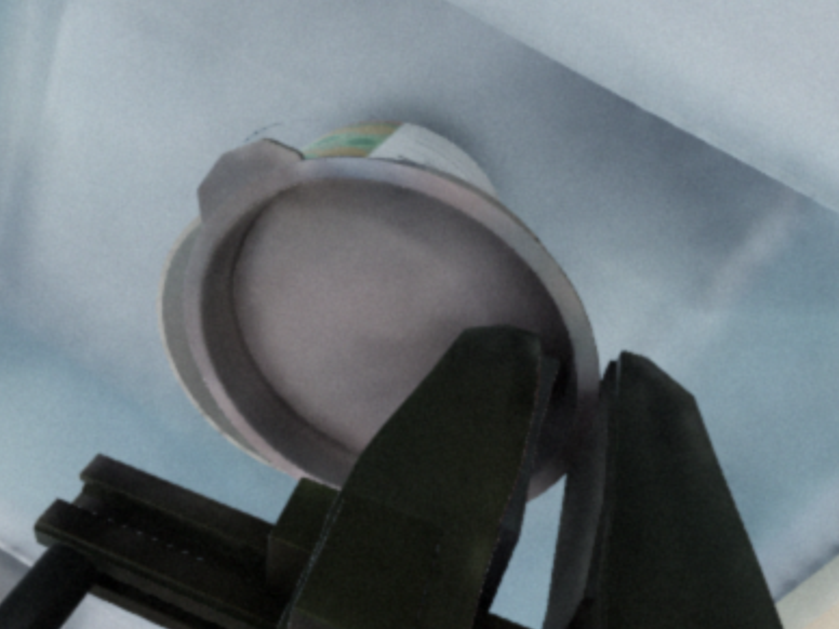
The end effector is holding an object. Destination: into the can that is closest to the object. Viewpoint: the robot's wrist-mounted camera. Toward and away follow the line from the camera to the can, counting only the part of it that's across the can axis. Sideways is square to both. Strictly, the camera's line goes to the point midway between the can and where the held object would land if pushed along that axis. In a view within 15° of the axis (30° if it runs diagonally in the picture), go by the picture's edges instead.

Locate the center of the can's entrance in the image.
(307, 350)

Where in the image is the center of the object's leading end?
(394, 326)

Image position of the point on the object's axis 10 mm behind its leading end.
(375, 362)

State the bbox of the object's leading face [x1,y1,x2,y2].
[235, 157, 577, 463]

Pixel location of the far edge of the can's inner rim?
(247, 450)

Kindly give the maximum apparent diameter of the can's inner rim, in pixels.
329

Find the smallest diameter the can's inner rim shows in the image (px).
260

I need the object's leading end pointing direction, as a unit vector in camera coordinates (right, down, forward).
[0.29, -0.42, 0.86]

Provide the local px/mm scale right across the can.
5.4

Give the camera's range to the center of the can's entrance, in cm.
12.2 cm

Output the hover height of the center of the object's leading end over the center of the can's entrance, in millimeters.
3.6

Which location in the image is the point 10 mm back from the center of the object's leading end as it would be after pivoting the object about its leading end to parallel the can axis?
(377, 359)

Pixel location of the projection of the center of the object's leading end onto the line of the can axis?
(299, 360)

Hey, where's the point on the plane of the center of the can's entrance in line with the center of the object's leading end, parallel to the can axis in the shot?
(400, 316)

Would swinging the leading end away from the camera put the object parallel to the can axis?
Yes

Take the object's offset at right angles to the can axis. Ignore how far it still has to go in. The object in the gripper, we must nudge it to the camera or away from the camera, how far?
Away from the camera, 17.3 mm.

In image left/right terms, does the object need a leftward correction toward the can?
Yes
